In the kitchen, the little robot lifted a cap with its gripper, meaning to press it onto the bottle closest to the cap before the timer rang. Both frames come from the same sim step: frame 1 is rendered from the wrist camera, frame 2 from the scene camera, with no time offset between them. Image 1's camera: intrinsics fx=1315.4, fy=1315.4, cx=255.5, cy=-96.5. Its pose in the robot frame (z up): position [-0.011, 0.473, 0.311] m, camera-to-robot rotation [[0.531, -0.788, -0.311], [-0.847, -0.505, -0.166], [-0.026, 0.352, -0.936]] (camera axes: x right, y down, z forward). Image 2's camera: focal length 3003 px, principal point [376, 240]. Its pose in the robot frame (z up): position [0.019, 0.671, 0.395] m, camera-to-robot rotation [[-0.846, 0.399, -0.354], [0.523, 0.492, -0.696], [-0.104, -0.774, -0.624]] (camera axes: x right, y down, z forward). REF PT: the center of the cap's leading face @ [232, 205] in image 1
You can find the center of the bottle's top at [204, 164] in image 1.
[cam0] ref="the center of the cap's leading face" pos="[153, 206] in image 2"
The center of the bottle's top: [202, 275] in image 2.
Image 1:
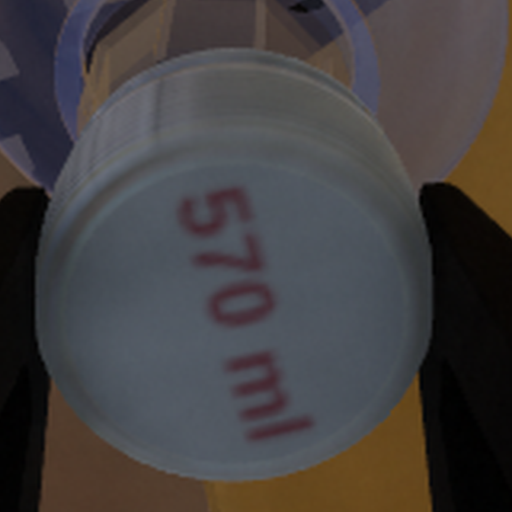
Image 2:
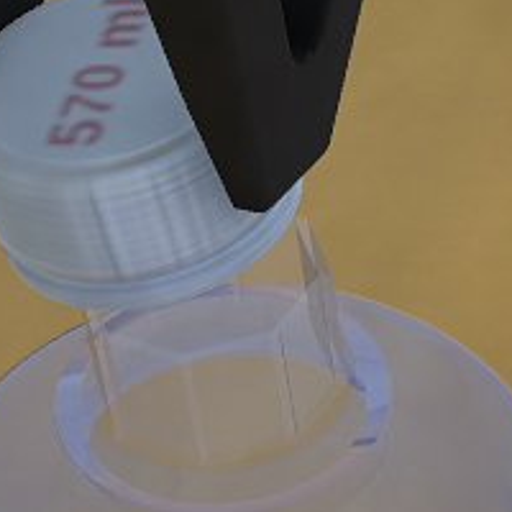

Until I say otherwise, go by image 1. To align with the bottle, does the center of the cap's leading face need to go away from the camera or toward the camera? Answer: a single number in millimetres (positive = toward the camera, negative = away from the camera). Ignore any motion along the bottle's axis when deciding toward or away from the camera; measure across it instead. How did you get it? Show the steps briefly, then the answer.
Image 1: leading end at [232, 205], bottle at [204, 164]
Image 2: leading end at [153, 206], bottle at [202, 275]
Let g be the gap along the axis, d the offset away from image 1's camera, and s the offset to the right in image 1
s ≈ 3.0 mm
In image 1 it looks 3.4 mm out along the axis: 0.53 g + 0.85 d - 0.02 s = 3.4
In image 2 it looks 8.0 mm out along the axis: 0.78 g + 0.48 d + 0.41 s = 8.0
Solving: g = 10.0 mm, d = -2.2 mm
Answer: -2.2

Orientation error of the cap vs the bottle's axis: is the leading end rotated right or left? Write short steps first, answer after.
Leading end at [232, 205]
10 mm back along its center line: [233, 262]
If it were straight, that would be at [227, 271]
The difference has a component of 5.5 px right
At about 11.6 px/mm, that's 5.5 / 11.6 = 0.5 mm
Its back end leans asin(0.5 / 10) = 3° that way, so its leading end points left
Answer: left

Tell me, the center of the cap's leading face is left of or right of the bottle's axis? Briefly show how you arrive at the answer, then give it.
Leading end at [232, 205], bottle at [204, 164]
Gap along the axis ≈ 9.9 mm
Pushed straight on, it lands at [236, 149]
Its miss has a component of 30.1 px right
Scale that way ≈ 9.92 px/mm
Offset = 30.1 / 9.92 = 3.0 mm
Answer: right

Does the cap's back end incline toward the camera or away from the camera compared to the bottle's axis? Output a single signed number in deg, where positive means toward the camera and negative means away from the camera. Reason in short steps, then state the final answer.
If it were straight, the cap would be seen about 34° from end-on
It's seen about 28° from end-on
Its back end leans 34 - 28 = 6° toward the camera, so its leading end points away from the camera
Answer: +6
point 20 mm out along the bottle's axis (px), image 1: [190, 288]
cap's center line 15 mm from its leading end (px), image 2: [117, 96]
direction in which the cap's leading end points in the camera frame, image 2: [0.19, 0.73, 0.66]
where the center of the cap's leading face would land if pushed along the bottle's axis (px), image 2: [167, 279]
